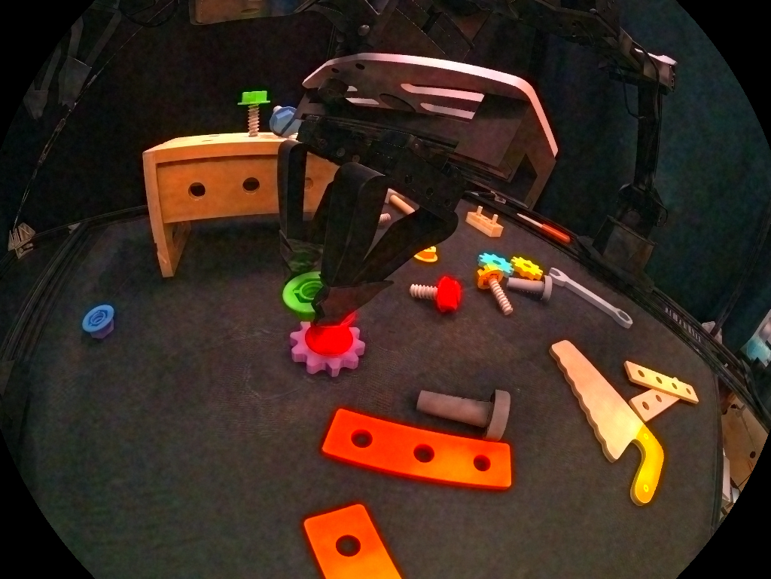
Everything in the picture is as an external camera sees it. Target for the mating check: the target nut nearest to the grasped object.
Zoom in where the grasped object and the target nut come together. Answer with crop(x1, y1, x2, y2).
crop(240, 240, 410, 410)
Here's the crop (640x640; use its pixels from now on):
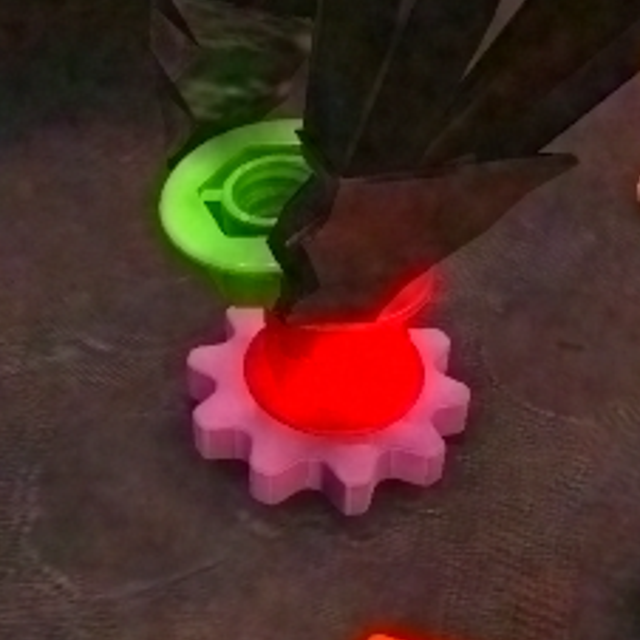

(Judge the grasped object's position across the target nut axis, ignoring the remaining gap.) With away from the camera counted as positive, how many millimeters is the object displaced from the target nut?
-20 mm

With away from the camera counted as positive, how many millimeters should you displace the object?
20 mm

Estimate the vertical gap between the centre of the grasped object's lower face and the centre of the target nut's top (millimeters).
17 mm

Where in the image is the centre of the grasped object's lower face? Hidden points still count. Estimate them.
(285, 252)

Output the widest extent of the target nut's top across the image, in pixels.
197 px

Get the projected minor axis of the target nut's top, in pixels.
123 px

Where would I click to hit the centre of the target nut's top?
(339, 260)

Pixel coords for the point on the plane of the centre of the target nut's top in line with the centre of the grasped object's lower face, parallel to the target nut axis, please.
(283, 334)

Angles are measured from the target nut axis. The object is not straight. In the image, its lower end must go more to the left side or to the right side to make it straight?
left

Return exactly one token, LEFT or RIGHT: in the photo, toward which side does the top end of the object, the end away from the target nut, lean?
LEFT

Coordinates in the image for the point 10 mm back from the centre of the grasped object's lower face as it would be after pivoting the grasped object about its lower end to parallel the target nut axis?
(287, 198)
